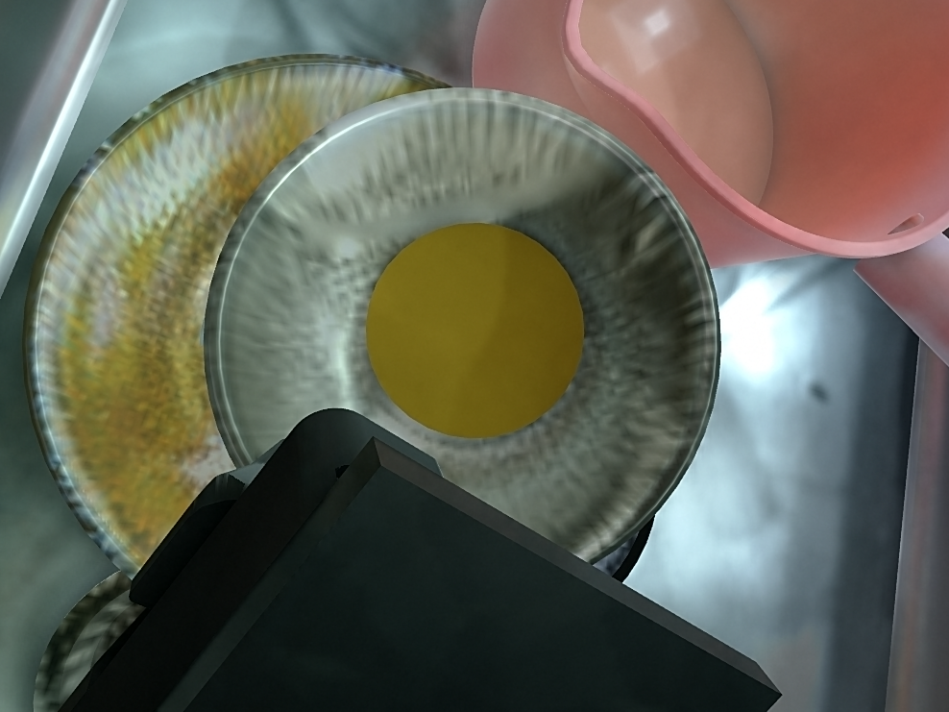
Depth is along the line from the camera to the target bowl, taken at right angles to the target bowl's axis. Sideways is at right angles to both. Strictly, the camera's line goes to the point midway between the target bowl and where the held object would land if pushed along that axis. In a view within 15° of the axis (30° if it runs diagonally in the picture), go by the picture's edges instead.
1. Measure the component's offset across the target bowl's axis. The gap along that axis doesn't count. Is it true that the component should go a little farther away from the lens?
No
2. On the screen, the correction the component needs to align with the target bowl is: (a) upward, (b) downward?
(a) upward
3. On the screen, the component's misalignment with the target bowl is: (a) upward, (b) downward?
(b) downward
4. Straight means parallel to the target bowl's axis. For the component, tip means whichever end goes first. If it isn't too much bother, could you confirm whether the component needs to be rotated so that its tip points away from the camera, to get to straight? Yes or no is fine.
No
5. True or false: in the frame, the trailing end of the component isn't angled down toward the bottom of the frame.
True
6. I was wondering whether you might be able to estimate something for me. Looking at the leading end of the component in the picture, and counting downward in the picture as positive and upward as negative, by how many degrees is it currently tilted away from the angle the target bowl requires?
+9°
